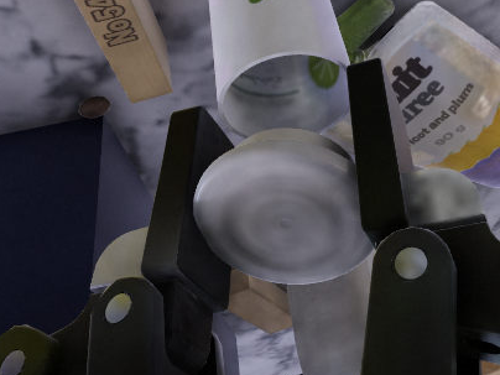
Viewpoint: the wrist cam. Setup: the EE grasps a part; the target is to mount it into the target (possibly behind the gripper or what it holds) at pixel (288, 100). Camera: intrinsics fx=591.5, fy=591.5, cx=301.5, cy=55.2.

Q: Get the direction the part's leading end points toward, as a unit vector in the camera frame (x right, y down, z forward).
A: [0.09, -0.51, 0.85]
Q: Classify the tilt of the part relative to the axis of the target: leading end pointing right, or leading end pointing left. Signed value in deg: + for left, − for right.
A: -13
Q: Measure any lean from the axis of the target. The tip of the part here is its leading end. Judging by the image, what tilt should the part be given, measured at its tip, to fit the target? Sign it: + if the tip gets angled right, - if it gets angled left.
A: -13°
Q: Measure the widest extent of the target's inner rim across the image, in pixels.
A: 132 px
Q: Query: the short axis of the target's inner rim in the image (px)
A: 84 px
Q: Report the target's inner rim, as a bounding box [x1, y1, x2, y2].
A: [223, 54, 352, 141]
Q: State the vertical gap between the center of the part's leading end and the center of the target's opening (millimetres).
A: 16 mm
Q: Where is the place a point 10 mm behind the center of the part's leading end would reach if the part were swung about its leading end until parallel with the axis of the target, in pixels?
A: [300, 227]
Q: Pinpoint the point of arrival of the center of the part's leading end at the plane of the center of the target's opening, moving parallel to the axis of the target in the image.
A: [279, 118]
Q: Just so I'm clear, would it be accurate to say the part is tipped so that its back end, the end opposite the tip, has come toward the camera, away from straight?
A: Yes
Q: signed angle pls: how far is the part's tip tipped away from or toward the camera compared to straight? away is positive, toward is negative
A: +16°
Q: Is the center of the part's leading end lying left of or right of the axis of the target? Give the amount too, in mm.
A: Left, 3 mm
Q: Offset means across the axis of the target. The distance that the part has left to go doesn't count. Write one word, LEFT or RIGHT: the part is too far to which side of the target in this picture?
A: LEFT
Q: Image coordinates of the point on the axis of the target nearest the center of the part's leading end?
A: [301, 164]
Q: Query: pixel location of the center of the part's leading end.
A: [291, 182]
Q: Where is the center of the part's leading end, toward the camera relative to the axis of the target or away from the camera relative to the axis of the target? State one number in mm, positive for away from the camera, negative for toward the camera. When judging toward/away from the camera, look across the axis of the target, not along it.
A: 5
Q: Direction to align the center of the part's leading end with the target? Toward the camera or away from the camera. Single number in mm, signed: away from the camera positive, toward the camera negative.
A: -5
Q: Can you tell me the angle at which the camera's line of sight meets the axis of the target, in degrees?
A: 50°
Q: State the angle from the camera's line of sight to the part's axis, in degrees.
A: 43°
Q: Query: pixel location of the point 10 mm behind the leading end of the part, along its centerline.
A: [286, 220]
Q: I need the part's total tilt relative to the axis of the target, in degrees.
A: 21°
